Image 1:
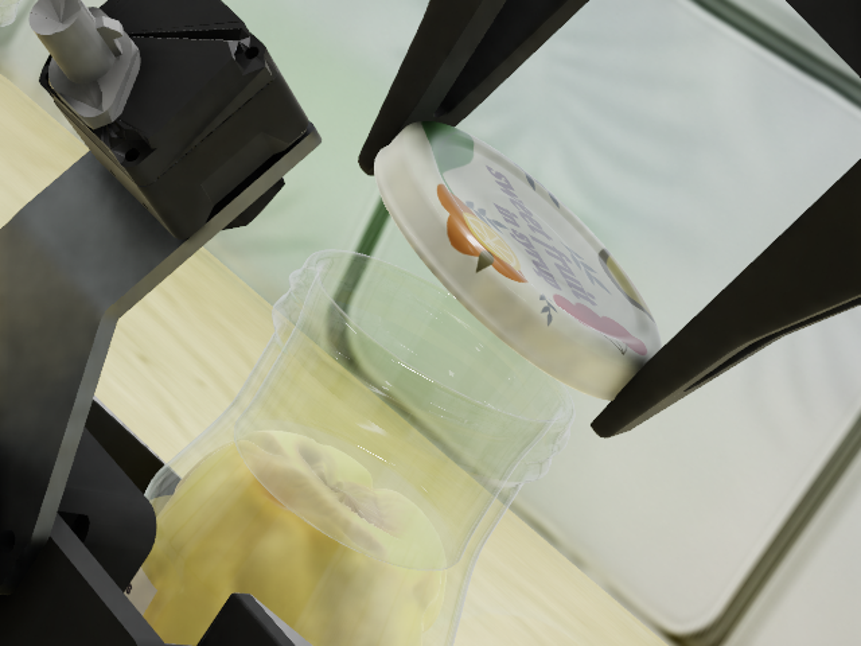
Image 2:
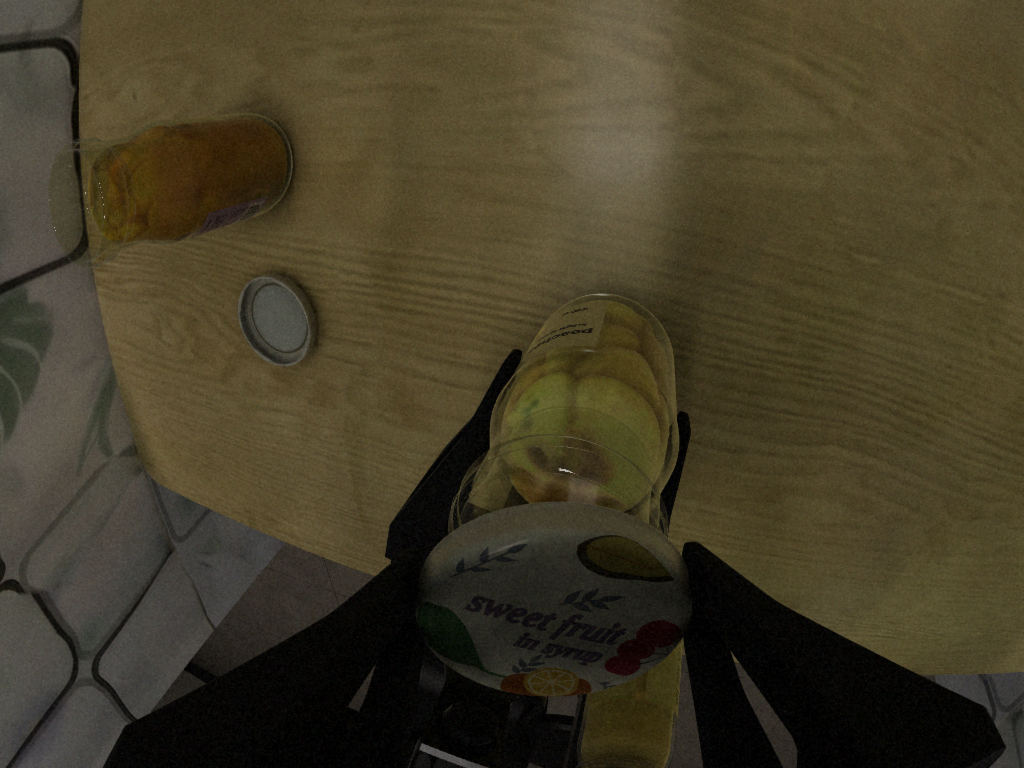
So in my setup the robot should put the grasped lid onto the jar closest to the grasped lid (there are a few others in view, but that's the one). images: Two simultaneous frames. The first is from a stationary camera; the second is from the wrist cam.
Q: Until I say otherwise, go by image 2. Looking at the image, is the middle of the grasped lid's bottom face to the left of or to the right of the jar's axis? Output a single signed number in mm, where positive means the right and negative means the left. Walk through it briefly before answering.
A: Leading end at [553, 602], jar at [551, 554]
Gap along the axis ≈ 15.0 mm
Pushed straight on, it lands at [566, 555]
Its miss has a component of 14.3 px to the right
Scale that way ≈ 4.13 px/mm
Offset = 14.3 / 4.13 = 3.5 mm
Answer: 3.5
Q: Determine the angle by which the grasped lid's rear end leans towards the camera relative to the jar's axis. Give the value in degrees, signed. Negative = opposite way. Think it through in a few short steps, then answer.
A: Leading end at [553, 602]
10 mm back along its center line: [554, 638]
If it were straight, that would be at [544, 638]
The difference has a component of 1.3 px nearer to the camera
At about 2.62 px/mm, that's 1.3 / 2.62 = 0.5 mm
Its rear end leans asin(0.5 / 10) = 3° that way, so its leading end points further from the camera
Answer: 3
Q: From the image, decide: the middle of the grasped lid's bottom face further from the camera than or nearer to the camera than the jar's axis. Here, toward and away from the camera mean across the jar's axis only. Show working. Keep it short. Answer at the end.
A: Image 2: leading end at [553, 602], jar at [551, 554]
Image 1: leading end at [505, 273], jar at [444, 333]
Let g be the gap along the axis, d the offset away from image 2's camera, and s the offset to the right in image 2
s ≈ 3.5 mm
In image 2 it looks 10.2 mm out along the axis: 0.73 g + 0.68 d - 0.01 s = 10.2
In image 1 it looks 14.2 mm out along the axis: 0.96 g - 0.25 d - 0.13 s = 14.2
Solving: g = 15.0 mm, d = -1.0 mm
Answer: nearer
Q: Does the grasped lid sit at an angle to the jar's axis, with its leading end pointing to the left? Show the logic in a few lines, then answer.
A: Leading end at [553, 602]
10 mm back along its center line: [554, 638]
If it were straight, that would be at [544, 638]
The difference has a component of 9.7 px to the right
At about 4.83 px/mm, that's 9.7 / 4.83 = 2.0 mm
Its rear end leans asin(2.0 / 10) = 12° that way, so its leading end points to the left
Answer: yes
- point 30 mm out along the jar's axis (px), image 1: [533, 188]
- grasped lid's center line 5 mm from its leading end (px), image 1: [525, 253]
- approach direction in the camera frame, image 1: [-0.50, 0.82, 0.29]
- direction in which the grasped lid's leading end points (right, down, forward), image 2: [0.05, -0.44, 0.90]
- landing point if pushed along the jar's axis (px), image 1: [461, 345]
